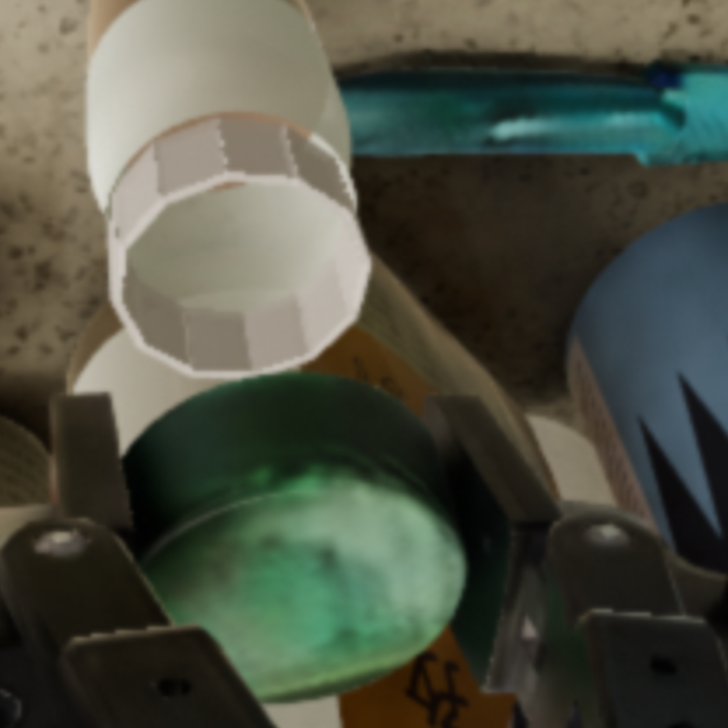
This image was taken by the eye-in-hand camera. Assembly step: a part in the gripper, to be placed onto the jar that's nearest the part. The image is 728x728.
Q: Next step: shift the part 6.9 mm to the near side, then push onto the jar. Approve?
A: Yes. It's already straight, so go ahead.
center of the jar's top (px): (241, 282)
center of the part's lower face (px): (275, 496)
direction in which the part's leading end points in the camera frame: [-0.04, -0.68, 0.73]
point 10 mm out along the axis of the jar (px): (249, 328)
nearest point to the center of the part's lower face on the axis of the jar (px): (270, 457)
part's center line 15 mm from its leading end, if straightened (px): (289, 591)
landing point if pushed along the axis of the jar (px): (246, 321)
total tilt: 1.1°
